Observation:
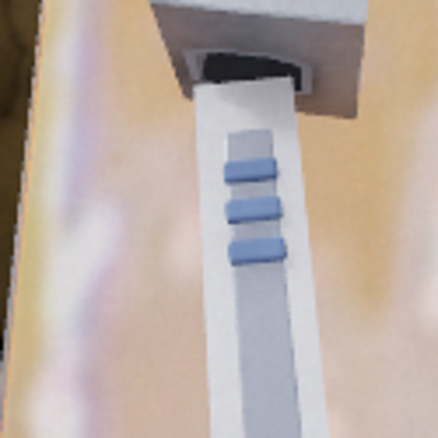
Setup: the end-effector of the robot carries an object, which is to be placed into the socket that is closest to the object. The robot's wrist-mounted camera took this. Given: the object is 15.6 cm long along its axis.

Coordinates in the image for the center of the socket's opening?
(248, 72)
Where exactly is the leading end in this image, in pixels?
(244, 91)
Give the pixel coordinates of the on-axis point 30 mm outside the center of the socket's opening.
(222, 225)
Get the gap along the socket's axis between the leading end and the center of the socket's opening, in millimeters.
3 mm
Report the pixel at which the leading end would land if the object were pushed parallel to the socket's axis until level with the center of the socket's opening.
(247, 76)
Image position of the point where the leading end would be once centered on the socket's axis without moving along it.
(246, 88)
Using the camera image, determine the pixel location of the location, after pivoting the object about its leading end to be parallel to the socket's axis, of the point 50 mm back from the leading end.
(196, 369)
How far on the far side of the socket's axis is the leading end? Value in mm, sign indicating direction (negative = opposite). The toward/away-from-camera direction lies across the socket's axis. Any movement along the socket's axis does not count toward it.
+2
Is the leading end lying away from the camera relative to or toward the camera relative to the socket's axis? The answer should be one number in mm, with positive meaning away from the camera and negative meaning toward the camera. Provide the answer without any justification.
+2
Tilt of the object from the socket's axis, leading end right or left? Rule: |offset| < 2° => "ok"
left
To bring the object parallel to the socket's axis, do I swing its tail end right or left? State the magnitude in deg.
left, 13.6°
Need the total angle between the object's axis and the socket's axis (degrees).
13.8°
